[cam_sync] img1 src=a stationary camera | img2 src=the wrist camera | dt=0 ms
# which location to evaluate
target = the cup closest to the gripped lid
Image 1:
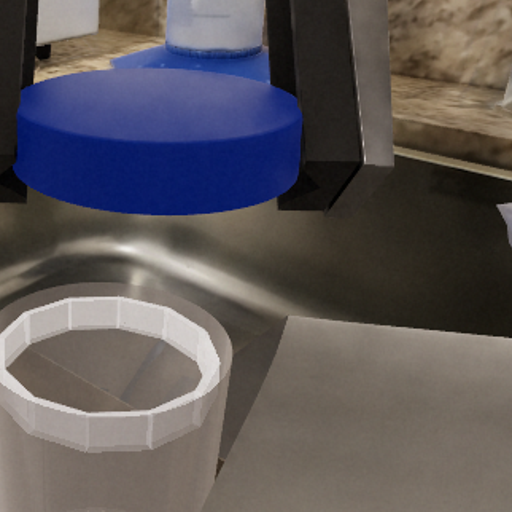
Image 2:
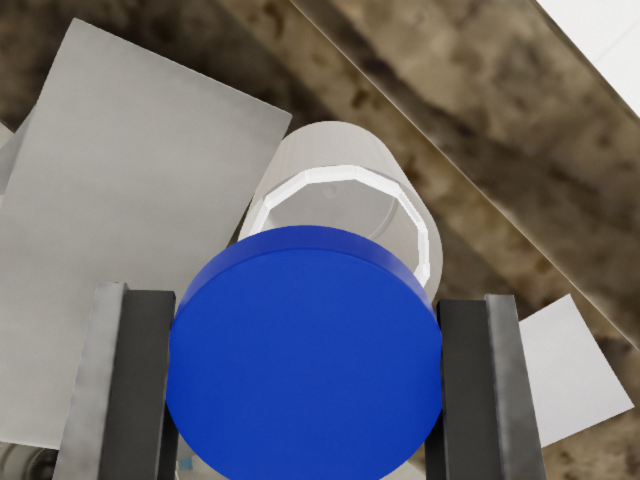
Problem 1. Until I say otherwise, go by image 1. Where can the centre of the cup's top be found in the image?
(105, 349)

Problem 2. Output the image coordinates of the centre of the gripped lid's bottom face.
(152, 160)

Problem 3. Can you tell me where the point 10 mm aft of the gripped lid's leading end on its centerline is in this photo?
(154, 100)

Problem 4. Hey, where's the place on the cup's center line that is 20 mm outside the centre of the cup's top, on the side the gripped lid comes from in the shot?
(107, 246)

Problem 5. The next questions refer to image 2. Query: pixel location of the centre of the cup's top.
(338, 261)

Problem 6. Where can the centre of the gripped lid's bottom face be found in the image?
(305, 351)

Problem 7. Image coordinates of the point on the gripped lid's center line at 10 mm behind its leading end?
(305, 381)

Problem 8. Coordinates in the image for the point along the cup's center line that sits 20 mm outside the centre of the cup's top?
(343, 302)

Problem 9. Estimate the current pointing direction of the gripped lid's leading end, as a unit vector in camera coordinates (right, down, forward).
[-0.02, -0.35, 0.94]

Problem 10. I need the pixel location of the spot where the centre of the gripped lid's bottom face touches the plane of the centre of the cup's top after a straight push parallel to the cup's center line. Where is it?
(305, 272)

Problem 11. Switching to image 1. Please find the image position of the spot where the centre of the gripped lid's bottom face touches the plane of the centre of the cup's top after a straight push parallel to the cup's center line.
(144, 342)

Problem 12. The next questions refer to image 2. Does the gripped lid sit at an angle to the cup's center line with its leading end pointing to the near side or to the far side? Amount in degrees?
0°

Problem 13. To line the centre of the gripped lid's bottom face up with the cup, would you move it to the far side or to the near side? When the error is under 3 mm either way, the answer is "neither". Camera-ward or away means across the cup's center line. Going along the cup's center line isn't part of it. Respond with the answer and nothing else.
neither
